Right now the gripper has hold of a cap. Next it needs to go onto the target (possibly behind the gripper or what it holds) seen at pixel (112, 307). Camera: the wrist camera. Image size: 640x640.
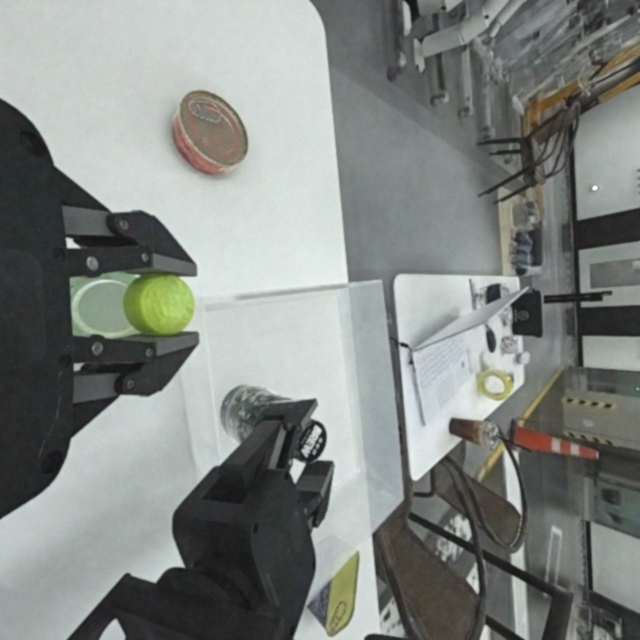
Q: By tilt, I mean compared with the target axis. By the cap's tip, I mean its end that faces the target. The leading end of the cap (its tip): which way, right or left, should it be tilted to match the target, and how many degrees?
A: Right, 21°

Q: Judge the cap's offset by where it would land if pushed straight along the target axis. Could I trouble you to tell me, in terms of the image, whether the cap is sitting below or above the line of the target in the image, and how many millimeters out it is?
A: Above, 1.0 mm

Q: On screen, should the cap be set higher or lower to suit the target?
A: lower

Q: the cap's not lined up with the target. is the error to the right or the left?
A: to the right
